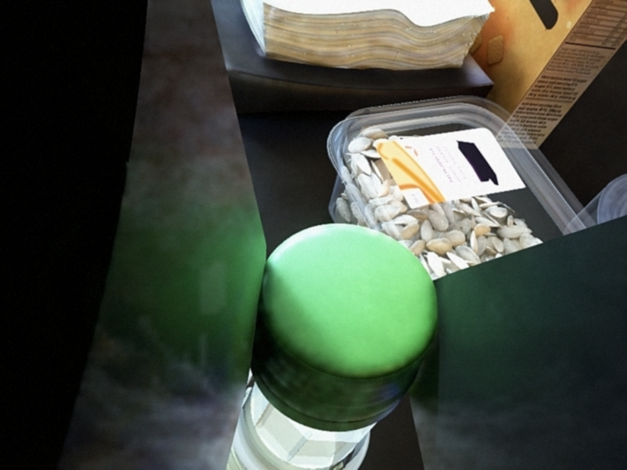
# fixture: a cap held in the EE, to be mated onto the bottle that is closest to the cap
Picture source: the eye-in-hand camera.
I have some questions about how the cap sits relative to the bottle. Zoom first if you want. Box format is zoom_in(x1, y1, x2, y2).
zoom_in(230, 150, 510, 430)
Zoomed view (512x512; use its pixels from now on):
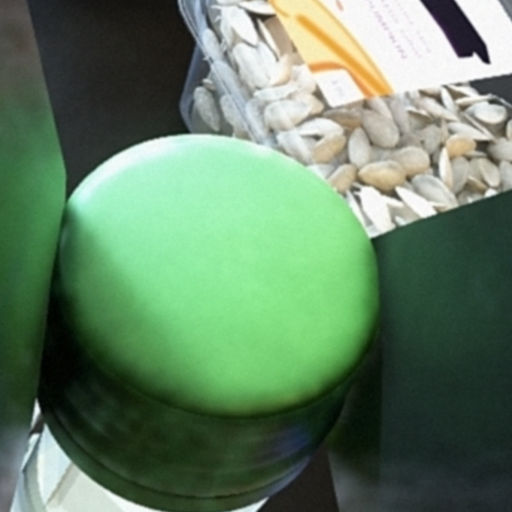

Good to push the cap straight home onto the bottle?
Not yet. Swing the cap's upper end 7.2° right and 2.1° toward the bottom of the picture, pivoting on its leading end. Shift the cap 2.8 mm toward the bottom of the picture. Then slide it straight on.
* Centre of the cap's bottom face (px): (183, 367)
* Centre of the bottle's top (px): (182, 419)
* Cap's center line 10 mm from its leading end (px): (205, 307)
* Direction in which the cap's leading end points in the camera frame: [-0.14, 0.61, 0.78]
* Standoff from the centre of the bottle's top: 4.2 mm
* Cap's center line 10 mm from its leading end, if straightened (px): (221, 312)
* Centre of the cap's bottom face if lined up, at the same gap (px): (197, 399)
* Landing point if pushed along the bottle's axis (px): (169, 387)
